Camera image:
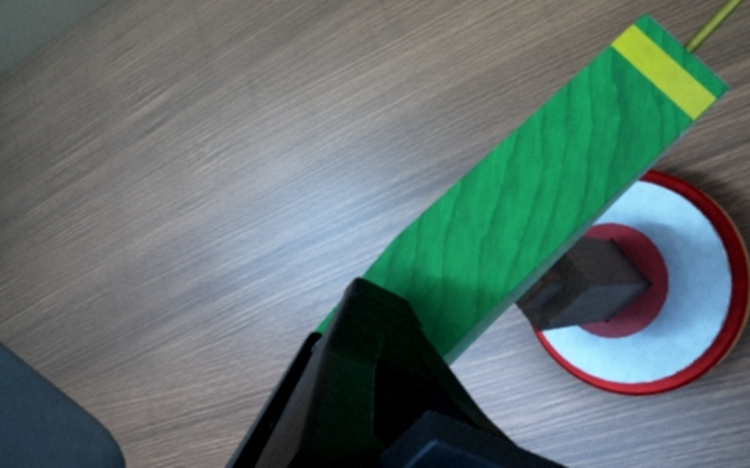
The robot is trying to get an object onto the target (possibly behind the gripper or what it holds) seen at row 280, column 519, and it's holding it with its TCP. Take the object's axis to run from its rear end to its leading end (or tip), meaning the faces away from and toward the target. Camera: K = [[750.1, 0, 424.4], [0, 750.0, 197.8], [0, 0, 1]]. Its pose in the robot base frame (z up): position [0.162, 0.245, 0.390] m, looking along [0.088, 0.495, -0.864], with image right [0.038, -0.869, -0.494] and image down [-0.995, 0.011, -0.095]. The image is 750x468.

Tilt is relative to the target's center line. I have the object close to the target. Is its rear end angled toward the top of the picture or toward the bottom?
Bottom
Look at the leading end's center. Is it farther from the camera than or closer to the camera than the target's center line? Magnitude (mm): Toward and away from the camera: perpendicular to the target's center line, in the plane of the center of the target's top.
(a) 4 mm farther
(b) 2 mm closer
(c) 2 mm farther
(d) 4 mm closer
c
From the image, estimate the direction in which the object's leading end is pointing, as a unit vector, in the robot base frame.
[0.22, 0.07, -0.97]
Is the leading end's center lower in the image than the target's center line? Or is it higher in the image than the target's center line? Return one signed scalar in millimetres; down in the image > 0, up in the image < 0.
0
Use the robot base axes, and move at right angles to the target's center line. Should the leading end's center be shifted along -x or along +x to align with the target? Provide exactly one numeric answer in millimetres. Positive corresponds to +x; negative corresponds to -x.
0
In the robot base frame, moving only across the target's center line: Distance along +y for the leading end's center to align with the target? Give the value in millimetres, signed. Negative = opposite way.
-2
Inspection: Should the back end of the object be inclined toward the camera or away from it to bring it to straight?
The back end should be inclined 4° away from the camera.
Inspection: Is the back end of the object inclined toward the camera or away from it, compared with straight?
The back end is inclined 4° toward the camera.
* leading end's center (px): [468, 282]
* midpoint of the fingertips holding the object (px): [355, 321]
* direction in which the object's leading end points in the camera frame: [0.43, -0.12, 0.90]
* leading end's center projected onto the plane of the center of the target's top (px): [514, 282]
